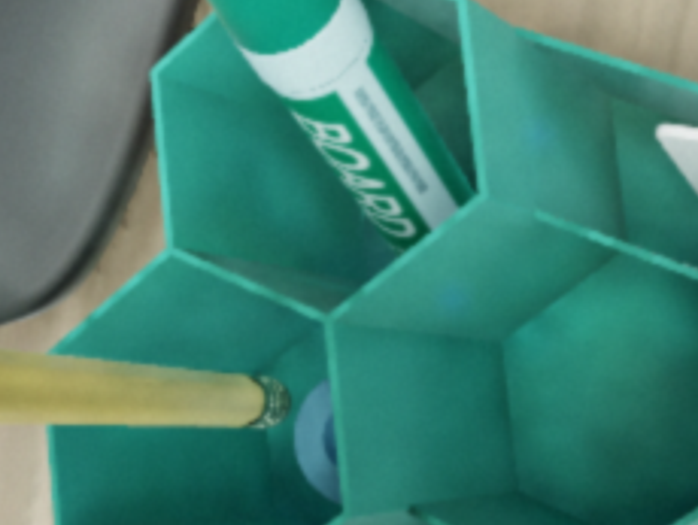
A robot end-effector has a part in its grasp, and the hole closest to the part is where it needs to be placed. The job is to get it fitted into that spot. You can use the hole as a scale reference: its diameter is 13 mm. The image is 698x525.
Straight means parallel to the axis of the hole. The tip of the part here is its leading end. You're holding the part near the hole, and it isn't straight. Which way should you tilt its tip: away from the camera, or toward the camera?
toward
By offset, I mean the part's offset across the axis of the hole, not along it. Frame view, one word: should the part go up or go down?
down
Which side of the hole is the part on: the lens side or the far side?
the lens side
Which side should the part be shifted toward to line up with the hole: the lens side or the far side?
the far side
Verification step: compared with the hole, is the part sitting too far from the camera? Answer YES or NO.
NO
